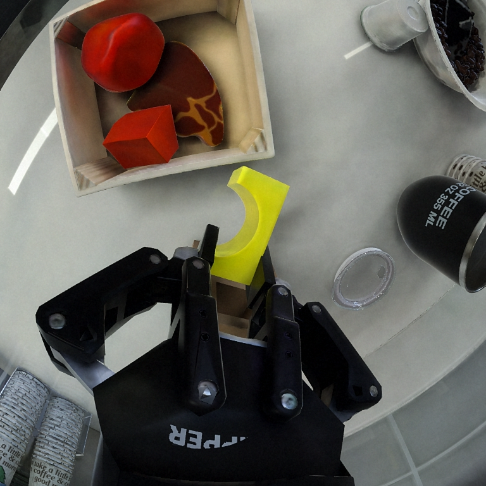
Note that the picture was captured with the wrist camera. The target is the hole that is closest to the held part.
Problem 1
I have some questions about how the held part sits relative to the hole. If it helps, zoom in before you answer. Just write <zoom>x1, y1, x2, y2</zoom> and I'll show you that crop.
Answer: <zoom>110, 140, 310, 340</zoom>
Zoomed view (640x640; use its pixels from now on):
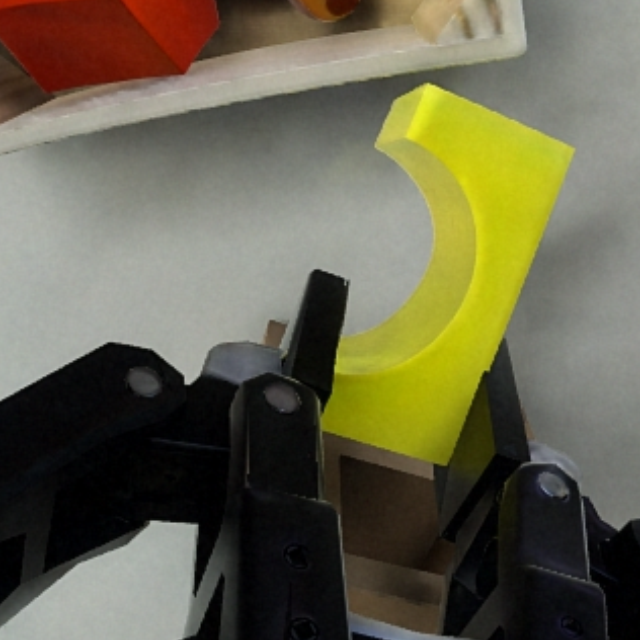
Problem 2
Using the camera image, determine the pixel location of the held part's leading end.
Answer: [366, 423]
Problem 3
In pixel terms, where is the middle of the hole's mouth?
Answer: [408, 517]
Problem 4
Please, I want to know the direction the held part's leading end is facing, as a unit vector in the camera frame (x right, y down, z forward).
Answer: [-0.37, 0.93, 0.08]
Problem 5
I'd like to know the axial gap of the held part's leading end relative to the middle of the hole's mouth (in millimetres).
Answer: 22.3 mm
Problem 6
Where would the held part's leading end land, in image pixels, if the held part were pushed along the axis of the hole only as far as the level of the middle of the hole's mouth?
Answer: [329, 509]
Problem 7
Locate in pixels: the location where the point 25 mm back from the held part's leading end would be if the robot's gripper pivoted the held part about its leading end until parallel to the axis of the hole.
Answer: [415, 312]
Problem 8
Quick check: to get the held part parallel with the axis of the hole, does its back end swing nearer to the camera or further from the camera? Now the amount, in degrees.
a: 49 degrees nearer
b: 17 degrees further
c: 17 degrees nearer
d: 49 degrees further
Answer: c
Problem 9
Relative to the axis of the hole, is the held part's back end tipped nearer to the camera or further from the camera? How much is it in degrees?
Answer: further, 17 degrees
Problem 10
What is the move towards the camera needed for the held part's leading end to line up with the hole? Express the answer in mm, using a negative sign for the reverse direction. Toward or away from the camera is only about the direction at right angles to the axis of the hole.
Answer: -9.8
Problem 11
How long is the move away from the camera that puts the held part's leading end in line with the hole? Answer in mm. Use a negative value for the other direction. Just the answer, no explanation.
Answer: 9.8
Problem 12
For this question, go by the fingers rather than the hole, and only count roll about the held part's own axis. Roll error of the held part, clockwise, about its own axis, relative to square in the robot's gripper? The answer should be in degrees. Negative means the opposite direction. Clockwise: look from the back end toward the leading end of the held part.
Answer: -2
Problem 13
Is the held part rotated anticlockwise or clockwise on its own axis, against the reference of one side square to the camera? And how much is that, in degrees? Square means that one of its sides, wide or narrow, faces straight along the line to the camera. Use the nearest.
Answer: anticlockwise, 14 degrees
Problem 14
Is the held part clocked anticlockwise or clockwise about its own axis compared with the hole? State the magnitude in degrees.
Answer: 0 degrees
